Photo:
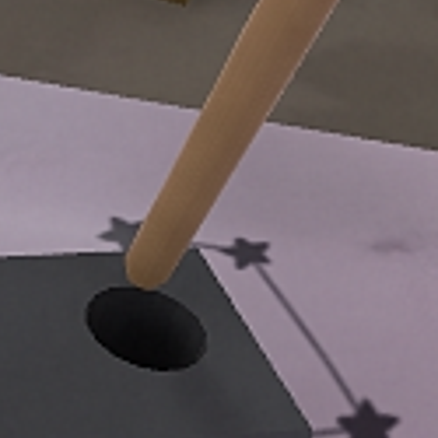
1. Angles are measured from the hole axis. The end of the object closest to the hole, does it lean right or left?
It leans left.
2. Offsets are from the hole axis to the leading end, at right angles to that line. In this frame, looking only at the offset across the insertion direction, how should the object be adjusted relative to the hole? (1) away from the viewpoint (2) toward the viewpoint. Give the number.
2
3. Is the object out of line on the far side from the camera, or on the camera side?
On the far side from the camera, 4.0 mm.
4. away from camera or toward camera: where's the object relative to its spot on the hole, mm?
away from camera, 4.0 mm
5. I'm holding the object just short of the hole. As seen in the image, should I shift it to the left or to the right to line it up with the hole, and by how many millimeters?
To the right, 1.8 mm
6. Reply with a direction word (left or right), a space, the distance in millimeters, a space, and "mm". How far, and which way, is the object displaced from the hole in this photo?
left 1.8 mm
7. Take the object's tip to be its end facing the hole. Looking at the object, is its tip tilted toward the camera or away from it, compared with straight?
away
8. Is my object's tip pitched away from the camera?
Yes.
